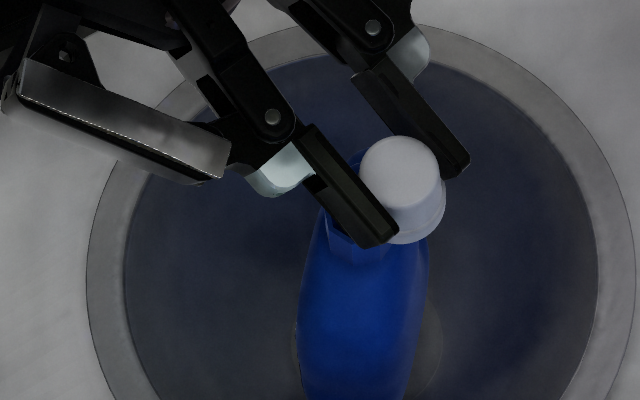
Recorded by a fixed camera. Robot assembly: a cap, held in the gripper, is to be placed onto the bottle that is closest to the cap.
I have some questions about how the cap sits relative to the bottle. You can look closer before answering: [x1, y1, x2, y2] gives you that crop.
[280, 120, 530, 370]
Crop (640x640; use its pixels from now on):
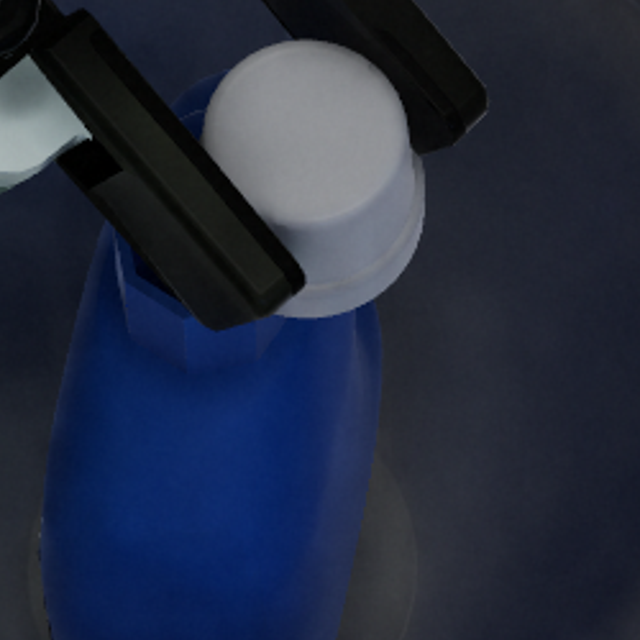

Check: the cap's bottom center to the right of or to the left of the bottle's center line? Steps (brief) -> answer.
Bottom at (306, 209), bottle at (203, 232)
Gap along the axis ≈ 6.8 mm
Pushed straight on, it lands at (306, 232)
Its miss has a component of 103.4 px to the right
Scale that way ≈ 9.19 px/mm
Offset = 103.4 / 9.19 = 11.3 mm
Answer: Right
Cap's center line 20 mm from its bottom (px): (305, 140)
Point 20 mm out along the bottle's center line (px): (199, 164)
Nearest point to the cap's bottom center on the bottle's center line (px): (201, 209)
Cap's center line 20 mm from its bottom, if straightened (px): (305, 139)
